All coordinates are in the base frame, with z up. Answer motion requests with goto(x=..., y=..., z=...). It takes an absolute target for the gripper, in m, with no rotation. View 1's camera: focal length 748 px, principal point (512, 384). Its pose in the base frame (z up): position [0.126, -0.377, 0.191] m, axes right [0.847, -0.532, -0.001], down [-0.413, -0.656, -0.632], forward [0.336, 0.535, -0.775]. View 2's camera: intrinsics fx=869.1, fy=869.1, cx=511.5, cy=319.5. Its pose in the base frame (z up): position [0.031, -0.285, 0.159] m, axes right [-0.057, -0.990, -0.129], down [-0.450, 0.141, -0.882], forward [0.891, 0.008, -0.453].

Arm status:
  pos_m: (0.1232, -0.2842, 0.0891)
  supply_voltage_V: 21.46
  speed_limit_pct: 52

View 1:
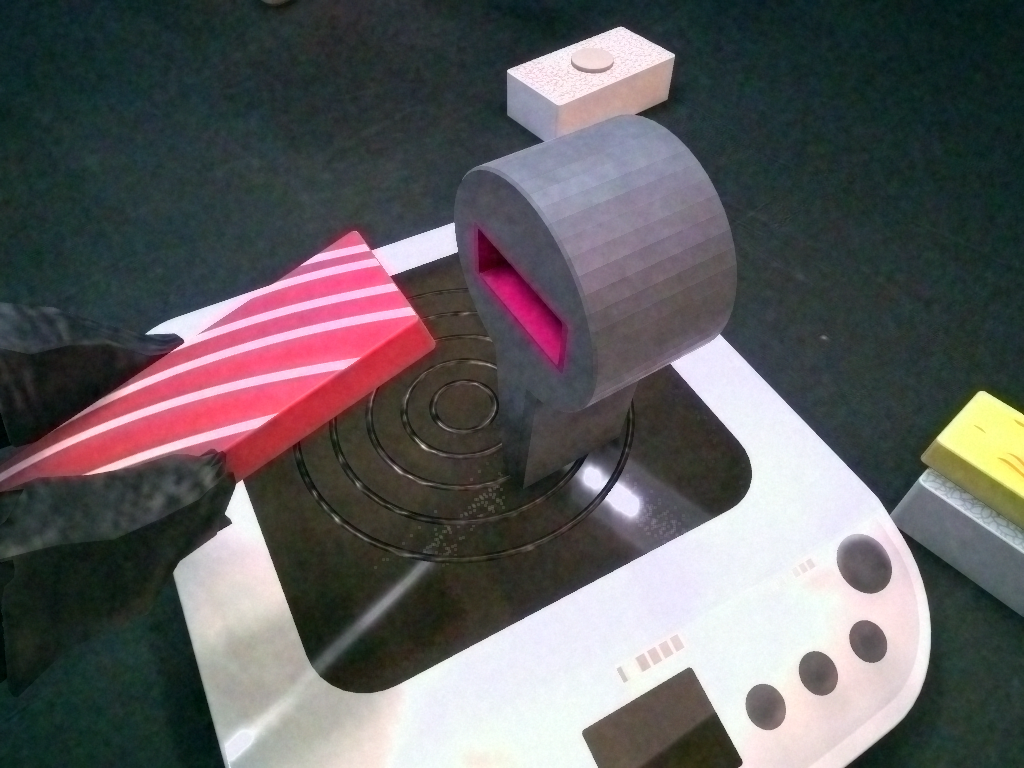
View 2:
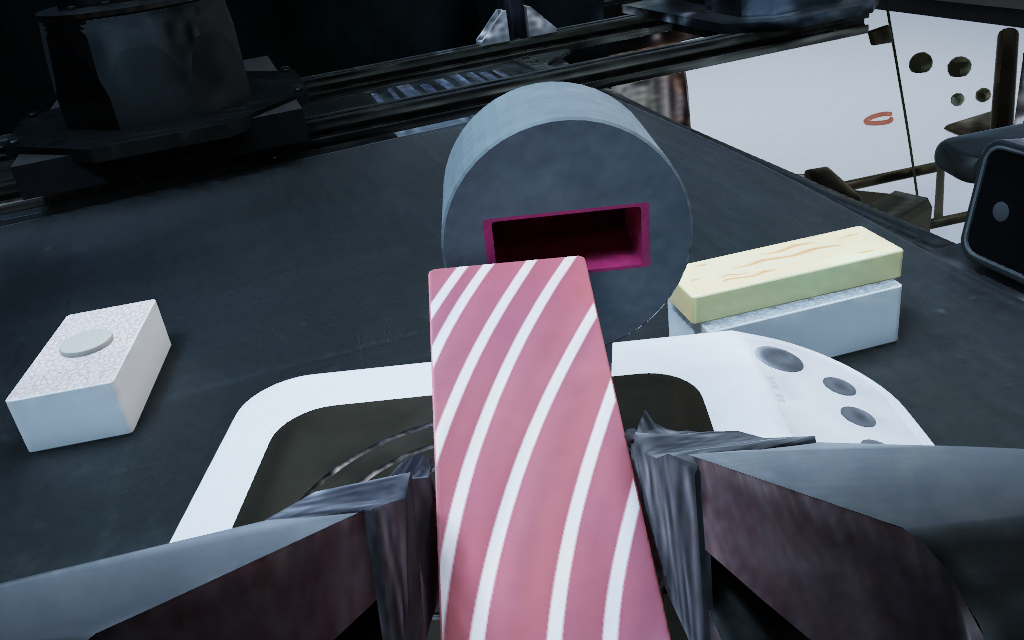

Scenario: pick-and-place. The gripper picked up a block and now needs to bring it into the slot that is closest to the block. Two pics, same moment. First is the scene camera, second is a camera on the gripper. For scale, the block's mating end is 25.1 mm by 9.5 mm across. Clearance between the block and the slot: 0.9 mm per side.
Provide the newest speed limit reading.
52%

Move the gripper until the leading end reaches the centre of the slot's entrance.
goto(x=0.1407, y=-0.2959, z=0.0871)
